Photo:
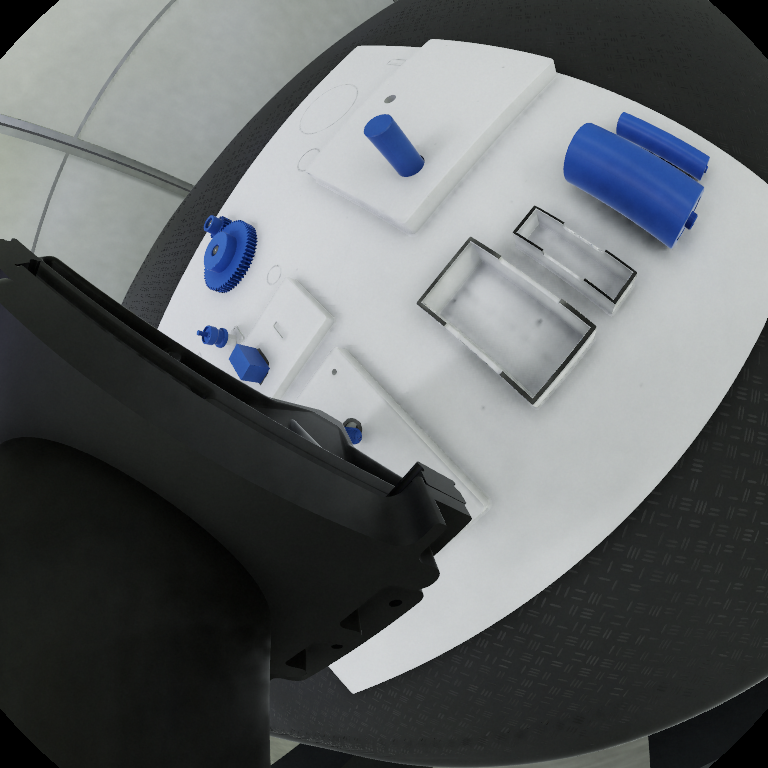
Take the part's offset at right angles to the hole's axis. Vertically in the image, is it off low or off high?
Low

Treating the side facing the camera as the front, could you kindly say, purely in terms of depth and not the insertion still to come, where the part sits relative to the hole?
In front of it

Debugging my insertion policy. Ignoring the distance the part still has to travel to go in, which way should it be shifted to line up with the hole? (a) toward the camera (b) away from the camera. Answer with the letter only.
b
